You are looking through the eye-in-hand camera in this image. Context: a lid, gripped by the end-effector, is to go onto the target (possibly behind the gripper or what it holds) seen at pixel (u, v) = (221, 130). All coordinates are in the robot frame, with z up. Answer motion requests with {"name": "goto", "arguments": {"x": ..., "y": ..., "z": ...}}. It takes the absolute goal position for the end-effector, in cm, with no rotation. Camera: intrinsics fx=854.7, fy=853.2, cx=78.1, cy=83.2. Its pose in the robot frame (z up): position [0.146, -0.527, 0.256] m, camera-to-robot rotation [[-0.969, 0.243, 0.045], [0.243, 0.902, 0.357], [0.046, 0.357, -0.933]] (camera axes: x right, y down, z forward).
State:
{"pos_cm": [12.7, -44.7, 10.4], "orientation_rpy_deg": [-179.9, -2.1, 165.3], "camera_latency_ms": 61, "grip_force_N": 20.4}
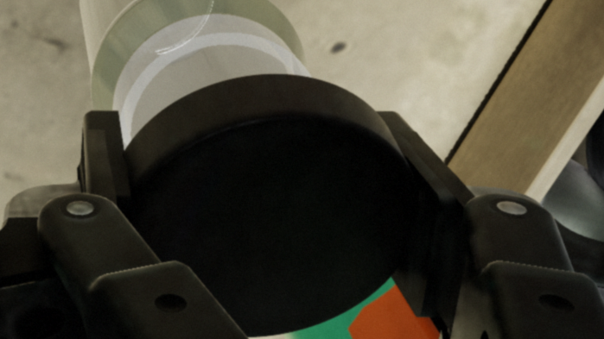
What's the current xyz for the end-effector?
[12.7, -44.7, 10.4]
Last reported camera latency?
61 ms
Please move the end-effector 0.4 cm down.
{"name": "goto", "arguments": {"x": 12.7, "y": -44.7, "z": 10.0}}
